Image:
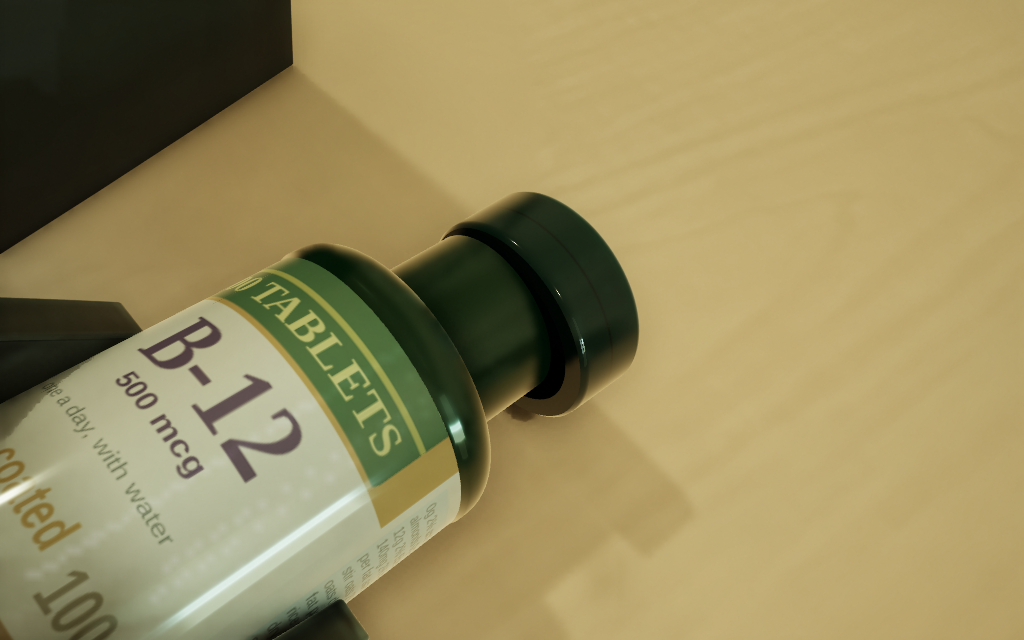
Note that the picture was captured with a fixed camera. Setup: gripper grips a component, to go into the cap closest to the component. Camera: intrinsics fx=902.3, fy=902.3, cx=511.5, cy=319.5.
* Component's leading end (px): (488, 313)
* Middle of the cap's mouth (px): (503, 324)
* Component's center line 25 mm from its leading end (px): (377, 384)
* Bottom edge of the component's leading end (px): (535, 386)
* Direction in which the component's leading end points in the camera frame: [0.72, -0.47, 0.51]
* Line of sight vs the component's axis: 60°
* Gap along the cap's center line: 1 mm
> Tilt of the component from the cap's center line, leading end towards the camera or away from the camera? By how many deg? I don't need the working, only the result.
1° away
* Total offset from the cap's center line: 3 mm
